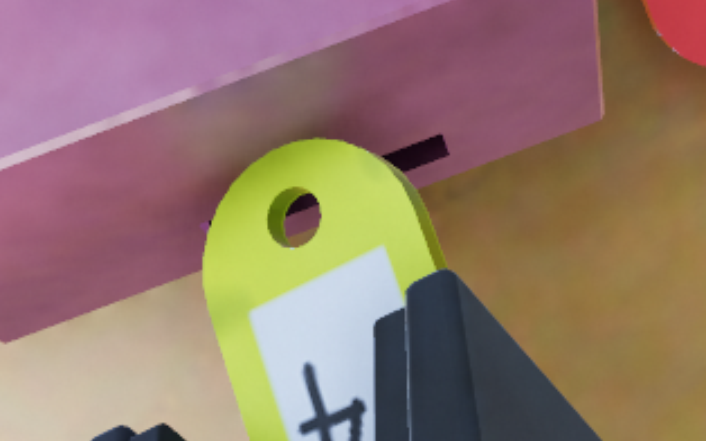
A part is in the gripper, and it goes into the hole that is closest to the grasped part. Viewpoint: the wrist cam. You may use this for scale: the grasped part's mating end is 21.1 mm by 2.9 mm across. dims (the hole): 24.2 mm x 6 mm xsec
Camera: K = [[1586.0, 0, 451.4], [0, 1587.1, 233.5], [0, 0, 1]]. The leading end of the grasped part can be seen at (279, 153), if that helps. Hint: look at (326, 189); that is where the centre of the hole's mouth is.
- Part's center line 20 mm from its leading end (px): (351, 364)
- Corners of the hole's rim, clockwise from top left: (198, 224), (442, 133), (449, 155), (215, 243)
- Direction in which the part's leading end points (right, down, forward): [-0.33, -0.90, 0.29]
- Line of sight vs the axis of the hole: 69 degrees
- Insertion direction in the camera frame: [-0.33, -0.89, 0.32]
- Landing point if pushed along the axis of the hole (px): (279, 153)
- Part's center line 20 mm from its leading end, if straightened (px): (351, 363)

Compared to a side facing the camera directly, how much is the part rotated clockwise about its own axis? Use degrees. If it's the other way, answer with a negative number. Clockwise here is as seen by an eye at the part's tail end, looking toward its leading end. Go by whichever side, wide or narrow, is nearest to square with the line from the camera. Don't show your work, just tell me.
-25

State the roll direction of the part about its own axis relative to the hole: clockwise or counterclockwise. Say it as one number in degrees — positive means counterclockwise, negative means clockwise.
19

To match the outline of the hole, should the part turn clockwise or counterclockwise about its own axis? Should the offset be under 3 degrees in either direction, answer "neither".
Clockwise

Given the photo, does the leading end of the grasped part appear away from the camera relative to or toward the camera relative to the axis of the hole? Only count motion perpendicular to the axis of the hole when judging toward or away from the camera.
Toward

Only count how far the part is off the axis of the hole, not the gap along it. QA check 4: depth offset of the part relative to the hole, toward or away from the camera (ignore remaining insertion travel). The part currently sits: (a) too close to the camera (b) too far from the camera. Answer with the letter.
a

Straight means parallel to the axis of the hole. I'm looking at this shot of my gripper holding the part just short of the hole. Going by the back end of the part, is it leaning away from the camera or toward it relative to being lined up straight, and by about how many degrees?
Away from the camera, 2°

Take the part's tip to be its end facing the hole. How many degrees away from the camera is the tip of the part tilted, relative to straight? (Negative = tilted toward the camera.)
-2°
